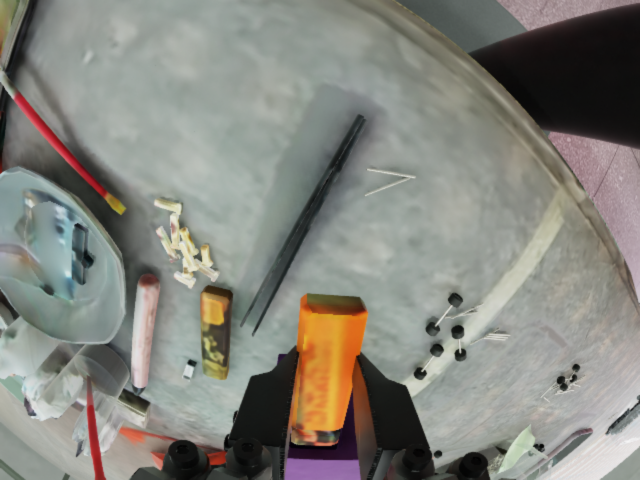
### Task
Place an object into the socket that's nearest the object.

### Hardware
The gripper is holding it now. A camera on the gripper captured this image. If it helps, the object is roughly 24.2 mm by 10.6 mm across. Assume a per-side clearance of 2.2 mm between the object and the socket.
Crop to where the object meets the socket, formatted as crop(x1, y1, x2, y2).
crop(200, 260, 420, 480)
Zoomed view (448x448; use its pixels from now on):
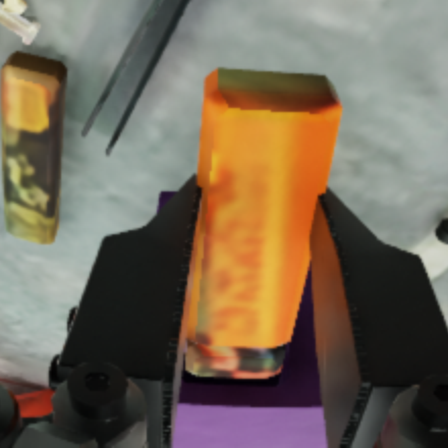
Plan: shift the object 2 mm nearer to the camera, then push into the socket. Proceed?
No. That move goes the wrong way. Swing the object's back end 2° to the left and 7° nearer to the camera, pivoting on its leading end. Twist it 2° clockwise, as seen from its back end. Shift the object 2 mm further from the camera. Then push it straight in.
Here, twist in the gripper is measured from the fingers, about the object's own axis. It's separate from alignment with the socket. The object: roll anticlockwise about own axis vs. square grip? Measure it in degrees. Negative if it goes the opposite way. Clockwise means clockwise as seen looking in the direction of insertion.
4
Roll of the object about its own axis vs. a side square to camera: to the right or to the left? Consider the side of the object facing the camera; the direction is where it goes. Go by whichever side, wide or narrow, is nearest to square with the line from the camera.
Right
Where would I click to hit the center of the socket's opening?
[233, 360]
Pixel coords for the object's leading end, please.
[231, 365]
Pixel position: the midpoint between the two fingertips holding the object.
[257, 186]
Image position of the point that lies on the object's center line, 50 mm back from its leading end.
[254, 223]
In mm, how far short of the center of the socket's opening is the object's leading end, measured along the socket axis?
2 mm
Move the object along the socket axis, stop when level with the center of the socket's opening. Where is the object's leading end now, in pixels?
[231, 368]
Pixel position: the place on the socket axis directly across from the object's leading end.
[233, 357]
